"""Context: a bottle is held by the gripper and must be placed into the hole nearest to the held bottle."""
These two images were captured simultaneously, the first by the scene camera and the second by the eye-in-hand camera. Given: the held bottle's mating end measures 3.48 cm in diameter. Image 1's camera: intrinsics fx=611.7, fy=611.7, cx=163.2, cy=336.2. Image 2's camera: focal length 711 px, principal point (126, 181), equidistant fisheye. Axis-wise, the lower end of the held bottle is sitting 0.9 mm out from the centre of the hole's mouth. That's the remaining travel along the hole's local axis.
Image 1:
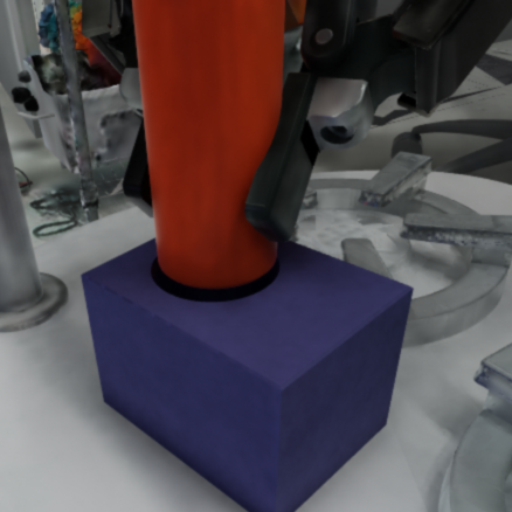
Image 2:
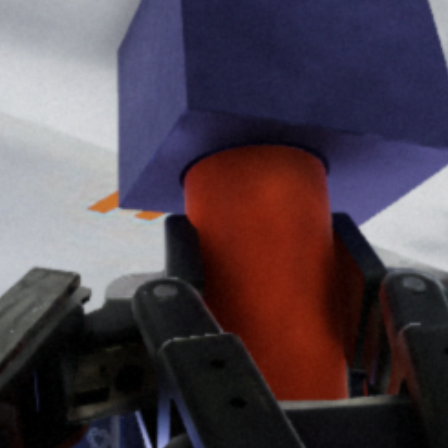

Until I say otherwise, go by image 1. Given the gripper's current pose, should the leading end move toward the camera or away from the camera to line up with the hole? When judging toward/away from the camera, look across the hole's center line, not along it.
toward
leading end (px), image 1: (217, 259)
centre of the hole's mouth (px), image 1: (214, 266)
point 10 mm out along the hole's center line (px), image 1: (213, 235)
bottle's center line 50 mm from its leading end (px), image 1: (210, 82)
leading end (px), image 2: (254, 175)
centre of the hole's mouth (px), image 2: (254, 176)
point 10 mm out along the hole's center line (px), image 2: (258, 214)
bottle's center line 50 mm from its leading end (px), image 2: (268, 381)
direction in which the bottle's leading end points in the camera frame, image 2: [0.00, -0.91, 0.41]
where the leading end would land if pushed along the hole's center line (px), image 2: (254, 171)
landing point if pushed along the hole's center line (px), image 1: (217, 261)
